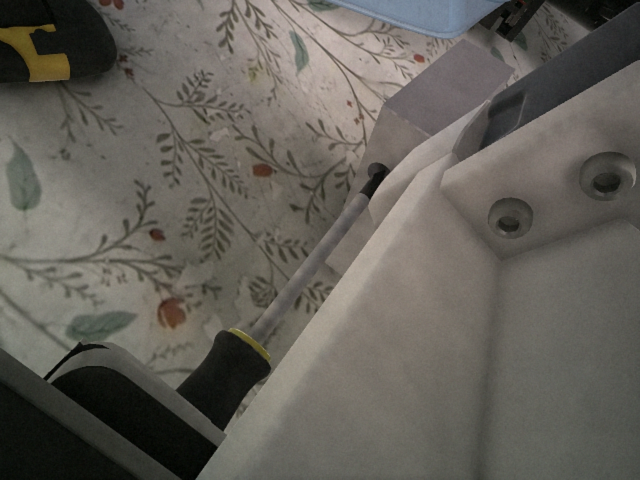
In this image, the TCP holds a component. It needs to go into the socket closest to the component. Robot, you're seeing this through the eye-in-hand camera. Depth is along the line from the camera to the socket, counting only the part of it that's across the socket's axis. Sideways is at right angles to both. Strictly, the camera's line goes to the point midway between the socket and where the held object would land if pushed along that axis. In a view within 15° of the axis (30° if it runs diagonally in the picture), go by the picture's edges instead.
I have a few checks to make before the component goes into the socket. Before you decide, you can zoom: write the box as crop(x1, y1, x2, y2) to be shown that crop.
crop(320, 120, 430, 230)
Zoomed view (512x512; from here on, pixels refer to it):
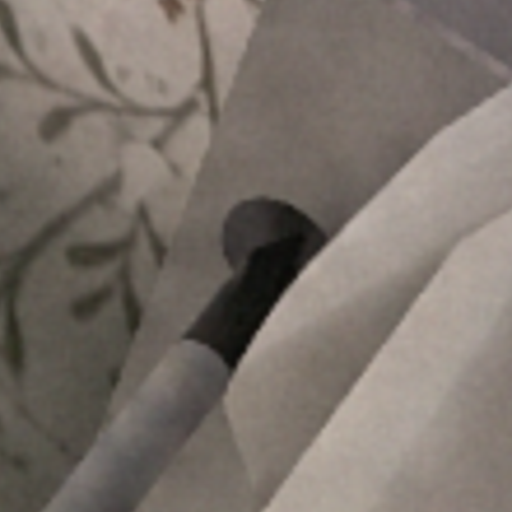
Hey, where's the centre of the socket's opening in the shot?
x=278, y=256
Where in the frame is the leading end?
x=300, y=237
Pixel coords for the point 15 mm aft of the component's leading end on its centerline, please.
x=198, y=369
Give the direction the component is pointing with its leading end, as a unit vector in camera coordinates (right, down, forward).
[0.56, -0.71, 0.42]
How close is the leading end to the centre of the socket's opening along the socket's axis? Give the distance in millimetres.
0.9 mm
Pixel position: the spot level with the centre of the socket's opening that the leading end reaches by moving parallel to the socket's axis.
x=306, y=231
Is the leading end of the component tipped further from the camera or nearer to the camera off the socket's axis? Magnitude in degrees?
8° nearer
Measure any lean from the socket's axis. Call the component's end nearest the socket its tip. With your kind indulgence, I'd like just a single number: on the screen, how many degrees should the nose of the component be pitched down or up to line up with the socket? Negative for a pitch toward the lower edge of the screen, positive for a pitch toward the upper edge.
-7°
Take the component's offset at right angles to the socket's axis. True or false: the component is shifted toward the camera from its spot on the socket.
True
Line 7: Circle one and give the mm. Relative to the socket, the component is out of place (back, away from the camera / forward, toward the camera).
Forward, toward the camera, 4.1 mm
